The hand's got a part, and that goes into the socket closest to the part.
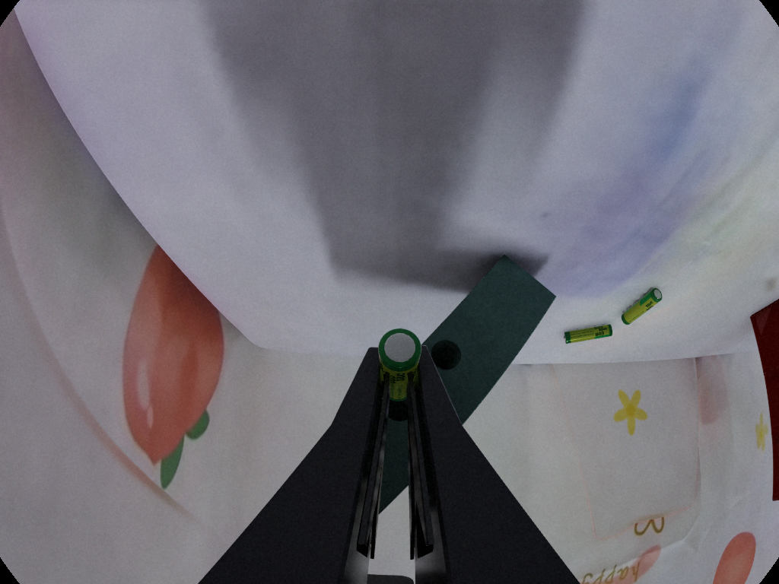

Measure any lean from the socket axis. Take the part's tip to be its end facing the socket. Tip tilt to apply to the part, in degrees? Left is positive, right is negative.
+4.0°
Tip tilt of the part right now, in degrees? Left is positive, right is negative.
-4.0°
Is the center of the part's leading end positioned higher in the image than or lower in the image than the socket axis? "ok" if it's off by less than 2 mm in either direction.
Higher
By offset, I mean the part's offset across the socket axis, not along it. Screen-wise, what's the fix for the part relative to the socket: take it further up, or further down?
Take it further down on the screen.
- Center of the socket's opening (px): (399, 404)
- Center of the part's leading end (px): (397, 388)
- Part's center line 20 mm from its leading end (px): (398, 373)
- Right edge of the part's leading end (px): (411, 388)
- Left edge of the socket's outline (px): (382, 404)
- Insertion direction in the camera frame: [-0.06, 0.47, 0.88]
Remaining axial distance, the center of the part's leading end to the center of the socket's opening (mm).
Hard to tell from nearly end-on: probably 1 to 15 mm. A look from the side would settle it.
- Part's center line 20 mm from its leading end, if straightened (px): (403, 375)
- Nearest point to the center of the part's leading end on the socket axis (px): (402, 400)
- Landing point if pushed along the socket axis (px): (395, 393)
